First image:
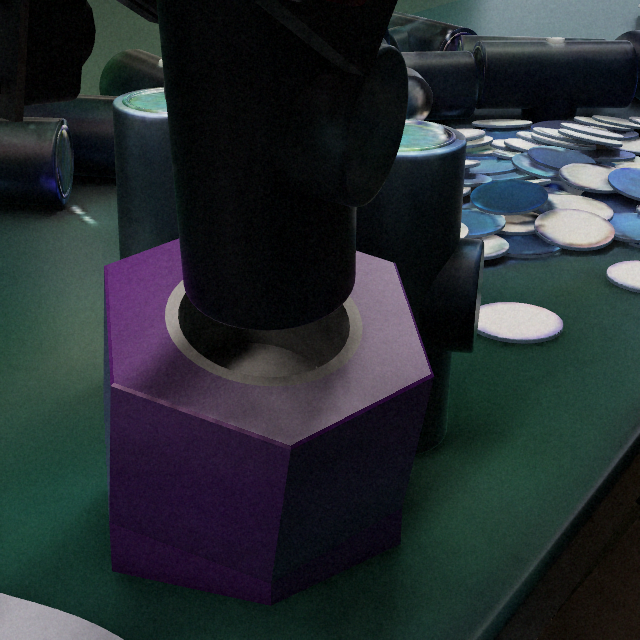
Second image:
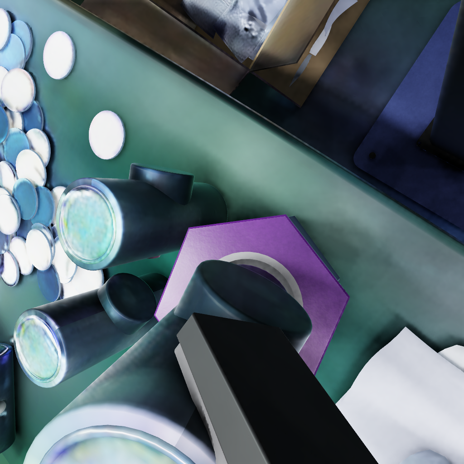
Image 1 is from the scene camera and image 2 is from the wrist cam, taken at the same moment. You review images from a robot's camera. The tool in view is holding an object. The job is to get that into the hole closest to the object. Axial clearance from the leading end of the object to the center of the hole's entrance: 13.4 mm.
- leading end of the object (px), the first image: (269, 281)
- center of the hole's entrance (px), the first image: (264, 318)
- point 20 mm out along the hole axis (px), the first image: (271, 262)
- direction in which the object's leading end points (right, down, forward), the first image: [0.01, 0.79, 0.61]
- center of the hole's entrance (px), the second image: (247, 306)
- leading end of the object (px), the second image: (243, 312)
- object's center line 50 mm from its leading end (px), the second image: (215, 364)
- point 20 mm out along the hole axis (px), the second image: (241, 316)
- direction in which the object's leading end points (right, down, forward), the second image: [0.22, -0.14, 0.97]
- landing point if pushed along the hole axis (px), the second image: (247, 306)
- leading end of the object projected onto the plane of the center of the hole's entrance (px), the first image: (265, 318)
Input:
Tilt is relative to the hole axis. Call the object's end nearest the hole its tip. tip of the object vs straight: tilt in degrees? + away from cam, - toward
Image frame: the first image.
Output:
-2.0°
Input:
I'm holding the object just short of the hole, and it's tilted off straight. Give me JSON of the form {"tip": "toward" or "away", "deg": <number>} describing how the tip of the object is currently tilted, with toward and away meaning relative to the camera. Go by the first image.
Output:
{"tip": "toward", "deg": 2.0}
